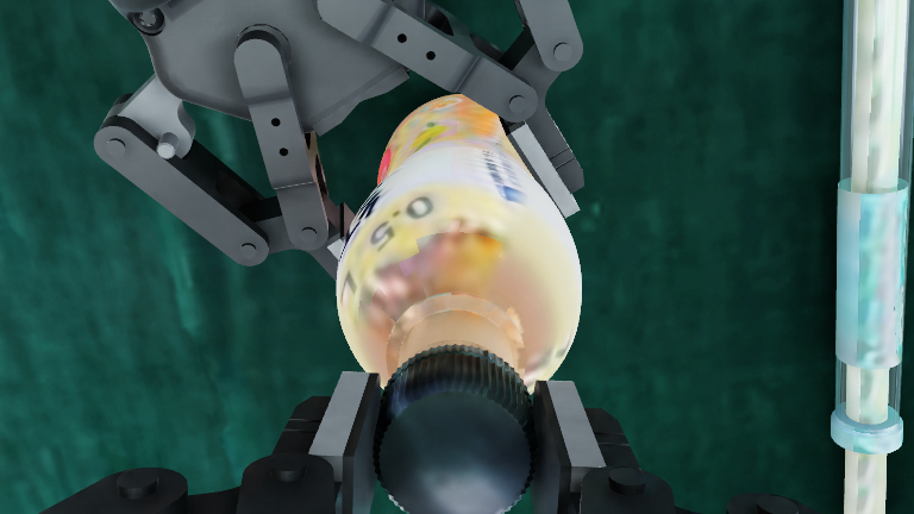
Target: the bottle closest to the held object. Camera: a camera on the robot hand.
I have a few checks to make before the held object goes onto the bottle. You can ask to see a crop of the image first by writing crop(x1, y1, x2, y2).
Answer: crop(360, 294, 580, 514)
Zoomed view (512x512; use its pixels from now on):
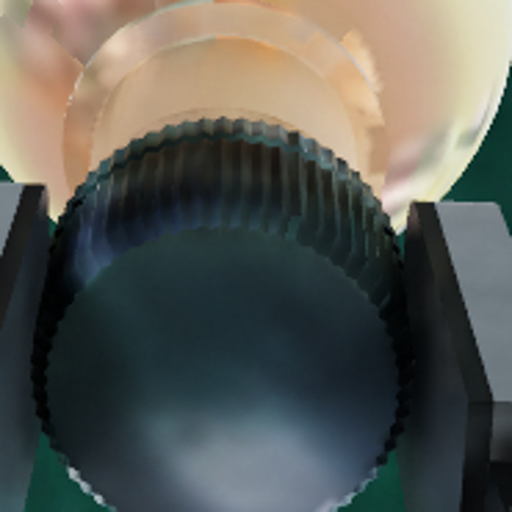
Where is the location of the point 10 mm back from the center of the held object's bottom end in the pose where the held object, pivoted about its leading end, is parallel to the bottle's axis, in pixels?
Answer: (222, 349)
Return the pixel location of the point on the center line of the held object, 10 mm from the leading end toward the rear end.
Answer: (223, 342)
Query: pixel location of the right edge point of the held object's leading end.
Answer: (404, 289)
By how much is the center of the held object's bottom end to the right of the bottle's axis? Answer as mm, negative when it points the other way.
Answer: 0.3
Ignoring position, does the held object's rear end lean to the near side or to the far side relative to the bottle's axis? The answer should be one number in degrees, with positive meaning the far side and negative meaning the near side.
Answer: -3.4
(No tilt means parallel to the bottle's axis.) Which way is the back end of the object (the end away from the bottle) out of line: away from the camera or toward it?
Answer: Toward it
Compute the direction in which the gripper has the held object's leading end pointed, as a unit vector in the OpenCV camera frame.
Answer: [0.01, -0.28, 0.96]
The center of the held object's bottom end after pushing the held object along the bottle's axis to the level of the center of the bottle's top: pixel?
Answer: (225, 239)
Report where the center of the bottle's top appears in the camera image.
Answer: (222, 236)
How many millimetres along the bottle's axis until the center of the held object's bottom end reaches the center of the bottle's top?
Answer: 7.4 mm
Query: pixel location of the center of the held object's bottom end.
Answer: (224, 283)
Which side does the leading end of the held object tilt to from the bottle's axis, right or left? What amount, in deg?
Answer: Left, 0.2 degrees
